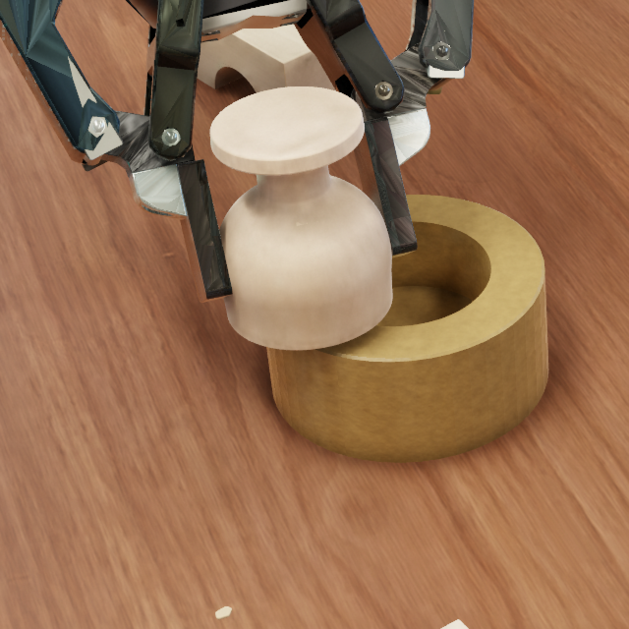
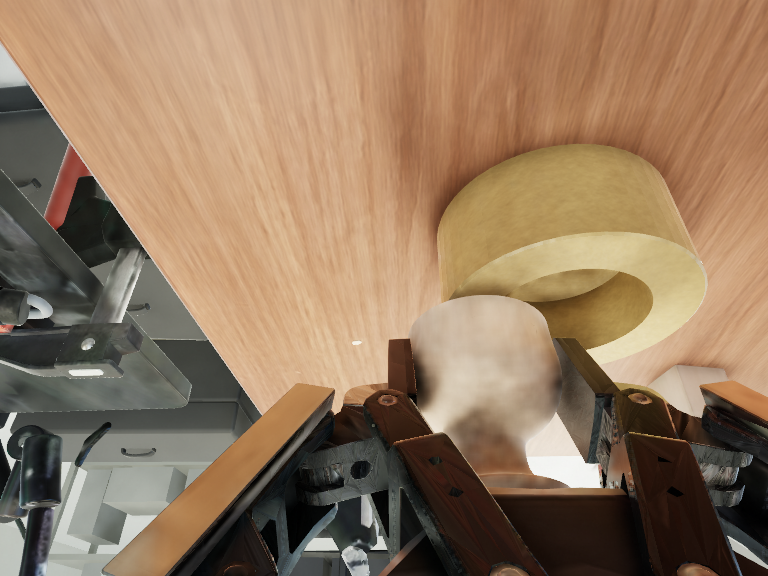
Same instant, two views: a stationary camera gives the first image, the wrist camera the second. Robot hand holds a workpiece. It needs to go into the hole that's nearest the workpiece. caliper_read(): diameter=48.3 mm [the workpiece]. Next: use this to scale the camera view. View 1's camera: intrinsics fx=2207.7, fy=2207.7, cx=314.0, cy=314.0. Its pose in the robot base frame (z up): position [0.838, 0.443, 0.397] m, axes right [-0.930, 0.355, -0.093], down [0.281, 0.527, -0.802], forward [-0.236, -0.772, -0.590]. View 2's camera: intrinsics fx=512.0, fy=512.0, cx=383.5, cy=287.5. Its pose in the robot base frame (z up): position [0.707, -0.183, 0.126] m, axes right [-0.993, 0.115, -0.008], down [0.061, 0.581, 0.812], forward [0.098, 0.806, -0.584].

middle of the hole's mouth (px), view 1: (400, 272)
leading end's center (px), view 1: (309, 304)
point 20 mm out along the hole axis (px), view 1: (395, 213)
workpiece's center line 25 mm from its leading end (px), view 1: (299, 227)
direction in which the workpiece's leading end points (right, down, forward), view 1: [0.11, 0.83, 0.54]
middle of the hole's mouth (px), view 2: (567, 316)
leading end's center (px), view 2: (476, 336)
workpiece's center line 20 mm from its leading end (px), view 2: (483, 390)
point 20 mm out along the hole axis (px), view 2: (581, 372)
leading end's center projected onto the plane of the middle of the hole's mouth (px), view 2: (475, 330)
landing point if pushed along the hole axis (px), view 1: (310, 311)

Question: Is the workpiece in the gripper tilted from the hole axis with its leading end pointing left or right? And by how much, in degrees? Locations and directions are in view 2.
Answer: 1° left

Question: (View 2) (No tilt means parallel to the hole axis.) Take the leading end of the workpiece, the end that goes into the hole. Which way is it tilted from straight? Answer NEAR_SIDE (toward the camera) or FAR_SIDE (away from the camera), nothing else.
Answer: FAR_SIDE

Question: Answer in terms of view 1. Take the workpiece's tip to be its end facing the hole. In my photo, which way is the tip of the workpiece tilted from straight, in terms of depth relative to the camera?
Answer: Toward the camera

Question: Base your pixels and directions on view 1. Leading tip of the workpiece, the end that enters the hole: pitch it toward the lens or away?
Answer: Away

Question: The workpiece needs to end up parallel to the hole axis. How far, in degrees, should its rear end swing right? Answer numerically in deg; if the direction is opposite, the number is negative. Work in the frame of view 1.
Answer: 1

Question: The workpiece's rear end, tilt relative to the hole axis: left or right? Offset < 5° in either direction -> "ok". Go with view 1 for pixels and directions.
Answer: ok
